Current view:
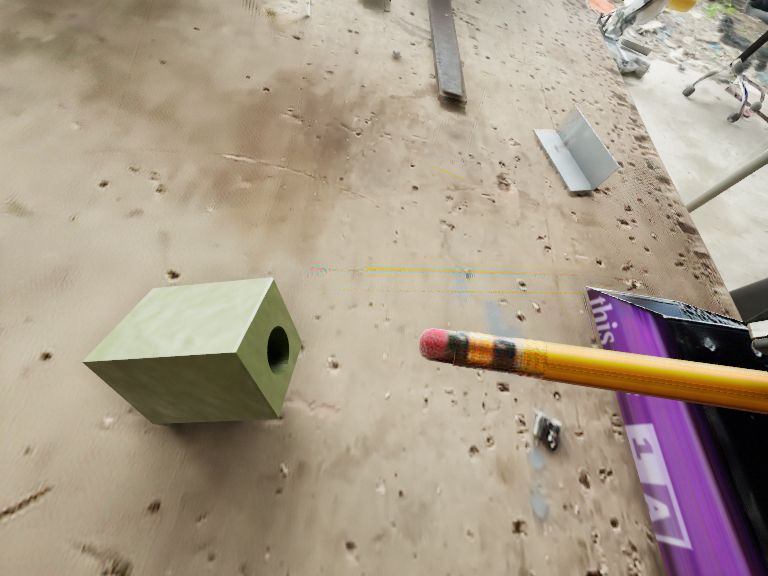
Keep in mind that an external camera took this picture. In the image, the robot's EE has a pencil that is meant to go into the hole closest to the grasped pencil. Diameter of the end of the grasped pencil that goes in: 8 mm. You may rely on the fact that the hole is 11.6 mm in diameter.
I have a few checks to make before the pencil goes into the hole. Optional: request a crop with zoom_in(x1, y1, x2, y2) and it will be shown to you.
zoom_in(230, 140, 620, 530)
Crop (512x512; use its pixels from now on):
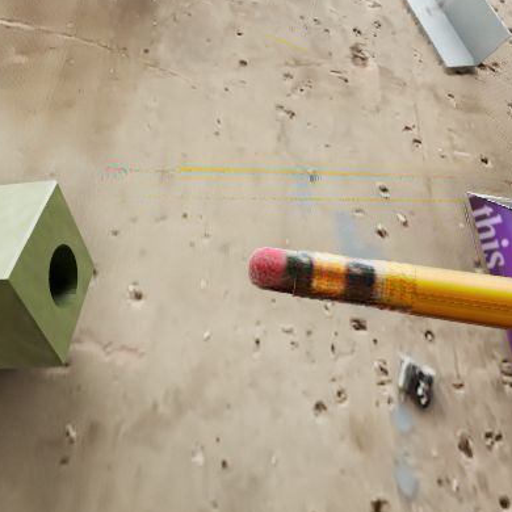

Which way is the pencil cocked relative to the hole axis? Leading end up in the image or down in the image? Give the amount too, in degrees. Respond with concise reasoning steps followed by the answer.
Leading end at x=248, y=266
30 mm back along its center line: x=434, y=292
If it were straight, that would be at x=432, y=254
The difference has a component of 38.6 px down in the image
At about 6.34 px/mm, that's 38.6 / 6.34 = 6.1 mm
Its rear end leans asin(6.1 / 30) = 12° that way, so its leading end points up in the image
So: Up, 12 degrees
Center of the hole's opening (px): x=64, y=276
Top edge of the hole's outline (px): x=64, y=244
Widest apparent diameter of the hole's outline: 65 px
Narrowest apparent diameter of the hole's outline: 29 px
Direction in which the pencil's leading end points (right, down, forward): [-0.98, -0.12, 0.16]
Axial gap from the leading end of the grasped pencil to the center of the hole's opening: 33.5 mm
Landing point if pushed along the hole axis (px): x=63, y=277
